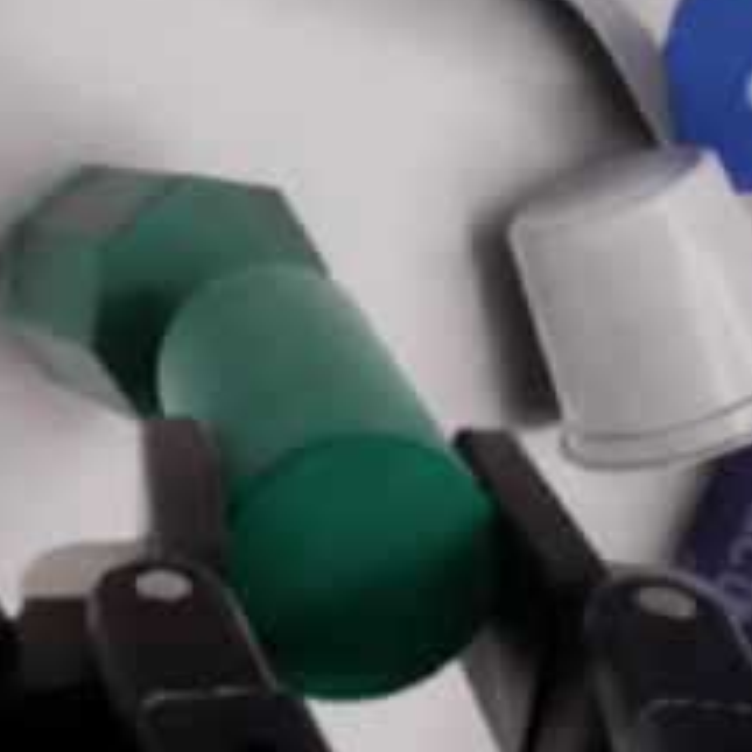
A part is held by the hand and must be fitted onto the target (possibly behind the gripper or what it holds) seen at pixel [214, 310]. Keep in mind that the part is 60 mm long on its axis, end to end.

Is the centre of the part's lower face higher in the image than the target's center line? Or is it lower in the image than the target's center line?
Lower

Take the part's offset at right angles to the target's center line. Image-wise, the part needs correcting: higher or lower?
Higher

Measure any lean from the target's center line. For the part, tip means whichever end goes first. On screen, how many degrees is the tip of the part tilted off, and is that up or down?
14°, up

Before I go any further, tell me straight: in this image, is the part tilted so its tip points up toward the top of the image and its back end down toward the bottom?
Yes

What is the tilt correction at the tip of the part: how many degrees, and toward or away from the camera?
19° toward the camera

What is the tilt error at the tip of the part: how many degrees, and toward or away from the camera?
19° away from the camera
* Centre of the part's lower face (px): (266, 367)
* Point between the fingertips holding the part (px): (318, 496)
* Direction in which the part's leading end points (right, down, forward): [-0.03, -0.34, 0.94]
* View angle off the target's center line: 30°
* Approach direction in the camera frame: [-0.40, -0.19, 0.90]
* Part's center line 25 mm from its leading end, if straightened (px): (371, 401)
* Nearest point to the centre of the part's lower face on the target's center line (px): (278, 327)
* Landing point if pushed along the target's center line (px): (203, 347)
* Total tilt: 23°
